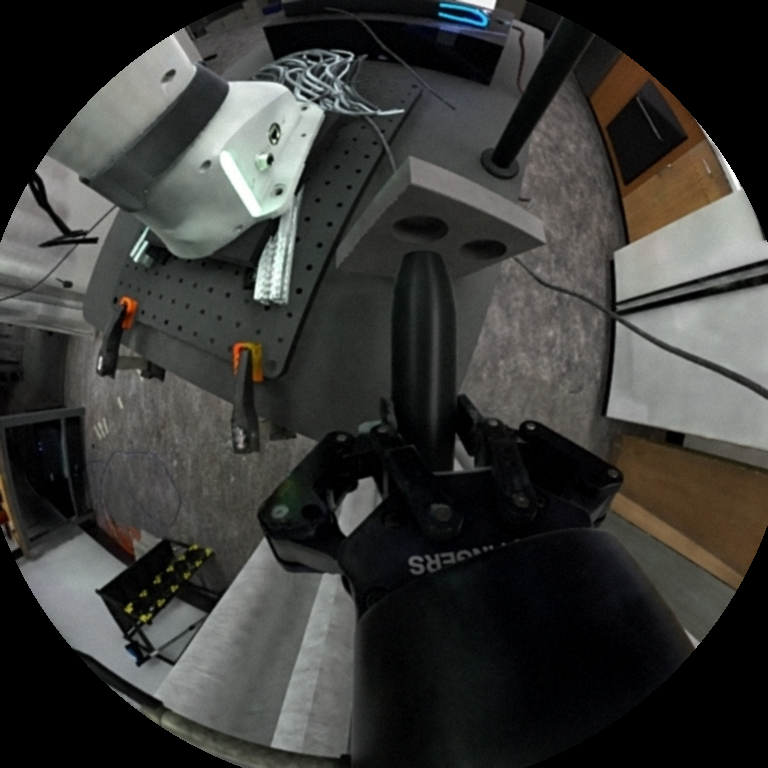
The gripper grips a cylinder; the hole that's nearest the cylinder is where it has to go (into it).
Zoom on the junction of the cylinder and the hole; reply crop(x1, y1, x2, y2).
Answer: crop(310, 200, 600, 490)
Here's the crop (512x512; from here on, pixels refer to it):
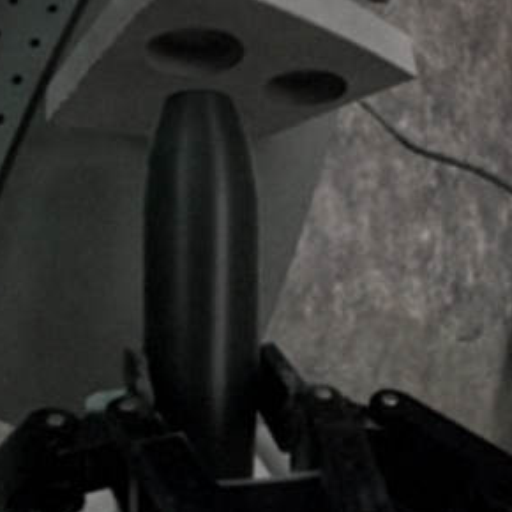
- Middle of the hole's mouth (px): x=193, y=53
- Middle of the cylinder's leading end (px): x=197, y=99
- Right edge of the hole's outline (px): x=245, y=53
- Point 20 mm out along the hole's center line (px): x=196, y=103
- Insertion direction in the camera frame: [-0.01, -1.00, -0.02]
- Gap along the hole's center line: 0.017 m
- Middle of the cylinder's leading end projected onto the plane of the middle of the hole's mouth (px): x=195, y=57
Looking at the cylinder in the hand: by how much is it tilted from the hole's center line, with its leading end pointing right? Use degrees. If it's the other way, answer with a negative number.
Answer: +1
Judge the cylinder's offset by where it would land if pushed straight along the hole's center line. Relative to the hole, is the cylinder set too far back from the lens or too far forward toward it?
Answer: Too far back from the lens, 2 mm.
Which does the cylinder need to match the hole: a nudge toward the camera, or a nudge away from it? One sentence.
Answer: It needs a nudge toward the camera.
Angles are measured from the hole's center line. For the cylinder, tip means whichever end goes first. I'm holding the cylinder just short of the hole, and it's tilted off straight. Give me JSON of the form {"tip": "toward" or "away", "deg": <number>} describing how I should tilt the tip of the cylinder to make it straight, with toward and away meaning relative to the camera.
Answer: {"tip": "away", "deg": 4}
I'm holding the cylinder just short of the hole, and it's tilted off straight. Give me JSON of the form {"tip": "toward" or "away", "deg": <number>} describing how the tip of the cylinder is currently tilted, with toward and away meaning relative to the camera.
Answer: {"tip": "toward", "deg": 4}
